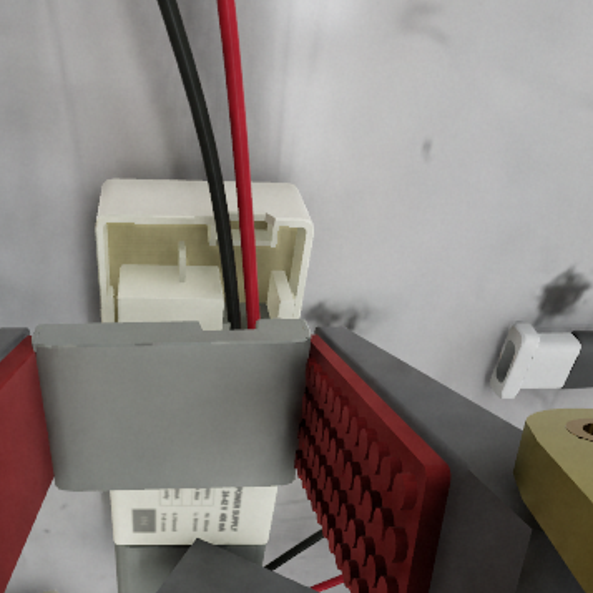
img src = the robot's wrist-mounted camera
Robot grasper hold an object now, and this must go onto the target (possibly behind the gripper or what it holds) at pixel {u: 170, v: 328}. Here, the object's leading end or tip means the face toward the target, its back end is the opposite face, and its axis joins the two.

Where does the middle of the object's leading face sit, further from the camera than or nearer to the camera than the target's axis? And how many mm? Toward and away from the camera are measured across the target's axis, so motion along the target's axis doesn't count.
0 mm

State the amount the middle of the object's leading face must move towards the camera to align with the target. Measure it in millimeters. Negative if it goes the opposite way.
0

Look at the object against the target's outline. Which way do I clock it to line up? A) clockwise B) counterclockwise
A

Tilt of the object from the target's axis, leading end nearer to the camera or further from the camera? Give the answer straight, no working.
Further

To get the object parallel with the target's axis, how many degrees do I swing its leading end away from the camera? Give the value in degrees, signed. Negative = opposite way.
-7
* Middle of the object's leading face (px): (172, 379)
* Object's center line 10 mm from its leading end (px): (173, 407)
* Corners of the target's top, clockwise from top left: (116, 296), (225, 298), (220, 358), (119, 357)
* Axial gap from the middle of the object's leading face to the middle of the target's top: 18 mm
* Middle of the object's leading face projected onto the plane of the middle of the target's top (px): (170, 326)
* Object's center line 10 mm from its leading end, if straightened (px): (173, 414)
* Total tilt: 7°
